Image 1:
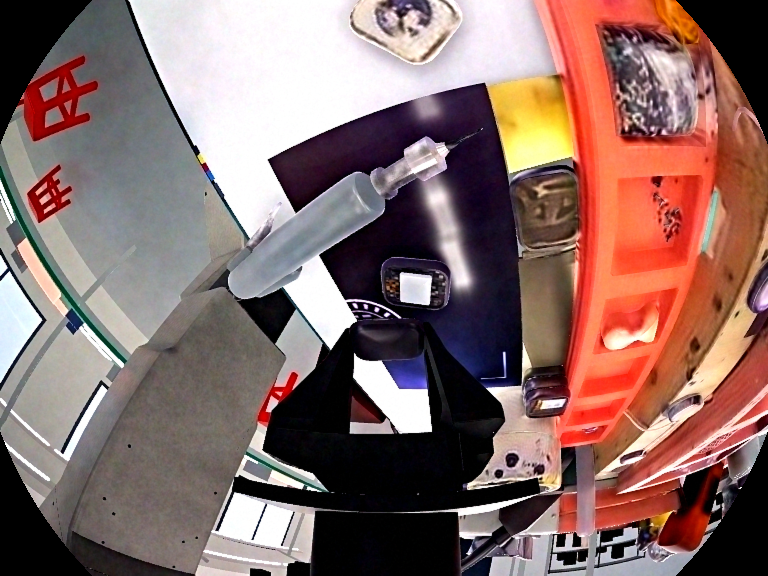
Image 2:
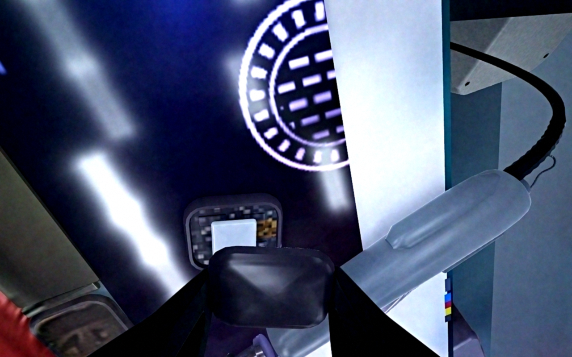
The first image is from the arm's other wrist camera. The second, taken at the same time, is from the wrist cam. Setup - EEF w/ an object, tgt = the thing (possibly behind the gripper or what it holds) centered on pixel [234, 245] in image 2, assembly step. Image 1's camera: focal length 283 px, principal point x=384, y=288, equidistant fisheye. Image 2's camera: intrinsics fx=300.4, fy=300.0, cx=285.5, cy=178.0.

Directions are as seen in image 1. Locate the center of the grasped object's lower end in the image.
x=387, y=339
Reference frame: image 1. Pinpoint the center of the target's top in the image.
x=414, y=291
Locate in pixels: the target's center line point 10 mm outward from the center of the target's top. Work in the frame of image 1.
x=412, y=302
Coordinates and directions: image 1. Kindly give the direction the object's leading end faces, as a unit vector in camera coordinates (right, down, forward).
[0.01, -0.65, 0.76]
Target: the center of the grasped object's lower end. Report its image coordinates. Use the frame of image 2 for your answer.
x=271, y=286
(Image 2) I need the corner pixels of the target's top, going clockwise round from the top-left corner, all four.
x=210, y=224, x=257, y=221, x=256, y=264, x=213, y=268
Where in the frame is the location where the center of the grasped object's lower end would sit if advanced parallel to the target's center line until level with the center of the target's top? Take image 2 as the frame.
x=256, y=230
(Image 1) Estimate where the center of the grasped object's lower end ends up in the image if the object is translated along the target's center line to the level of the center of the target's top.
x=400, y=297
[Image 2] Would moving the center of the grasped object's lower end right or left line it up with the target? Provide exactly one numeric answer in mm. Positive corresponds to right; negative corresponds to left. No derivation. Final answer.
-11.0
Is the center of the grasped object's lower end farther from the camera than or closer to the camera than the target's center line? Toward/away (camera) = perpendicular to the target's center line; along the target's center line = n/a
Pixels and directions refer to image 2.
closer
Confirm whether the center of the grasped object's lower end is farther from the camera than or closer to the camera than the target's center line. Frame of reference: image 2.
closer
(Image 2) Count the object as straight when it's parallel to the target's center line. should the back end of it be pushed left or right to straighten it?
right
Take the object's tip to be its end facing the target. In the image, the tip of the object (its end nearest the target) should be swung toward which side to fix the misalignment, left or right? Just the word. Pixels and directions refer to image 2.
left
